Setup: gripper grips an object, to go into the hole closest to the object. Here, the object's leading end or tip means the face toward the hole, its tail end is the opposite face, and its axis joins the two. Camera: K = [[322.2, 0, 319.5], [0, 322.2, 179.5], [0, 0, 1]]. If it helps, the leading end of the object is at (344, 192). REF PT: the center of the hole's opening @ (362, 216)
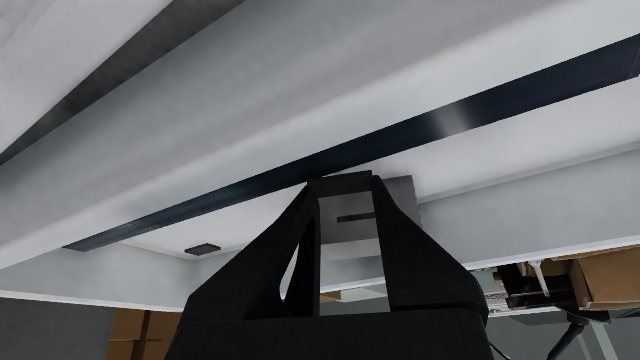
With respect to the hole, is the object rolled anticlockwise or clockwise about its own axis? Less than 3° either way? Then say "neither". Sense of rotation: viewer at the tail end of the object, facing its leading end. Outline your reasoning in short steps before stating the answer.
Across its leading end, its midline runs from (315, 196) to (375, 187)
Matched to the hole, that would run from (315, 196) to (374, 187)
So it's rolled about 1° clockwise
Answer: neither
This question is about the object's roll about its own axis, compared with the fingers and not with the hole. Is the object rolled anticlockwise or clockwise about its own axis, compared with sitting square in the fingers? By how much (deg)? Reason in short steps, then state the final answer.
Across its leading end, its midline runs from (315, 196) to (375, 187)
Square in the fingers, that would run from (315, 195) to (375, 188)
So it's rolled about 1° anticlockwise
Answer: anticlockwise, 1°
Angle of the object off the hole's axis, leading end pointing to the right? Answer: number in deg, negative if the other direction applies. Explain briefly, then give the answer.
Leading end at (344, 192)
10 mm back along its center line: (340, 182)
If it were straight, that would be at (341, 182)
The difference has a component of 0.5 px to the left
At about 2.29 px/mm, that's 0.5 / 2.29 = 0.2 mm
Its tail end leans asin(0.2 / 10) = 1° that way, so its leading end points to the right
Answer: 1
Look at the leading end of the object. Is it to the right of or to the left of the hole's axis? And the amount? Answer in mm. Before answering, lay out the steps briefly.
Leading end at (344, 192), hole at (362, 216)
Gap along the axis ≈ 31.7 mm
Pushed straight in, it lands at (353, 216)
Its miss has a component of 9.3 px to the left
Scale that way ≈ 1.83 px/mm
Offset = 9.3 / 1.83 = 5.1 mm
Answer: left, 5.1 mm
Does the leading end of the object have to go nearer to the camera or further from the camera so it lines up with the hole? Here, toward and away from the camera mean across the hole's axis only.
nearer
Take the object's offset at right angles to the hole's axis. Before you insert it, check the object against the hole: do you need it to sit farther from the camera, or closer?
Closer
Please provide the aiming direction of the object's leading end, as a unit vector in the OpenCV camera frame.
[0.23, 0.46, 0.86]
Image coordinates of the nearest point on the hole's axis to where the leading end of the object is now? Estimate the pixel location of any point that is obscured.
(356, 191)
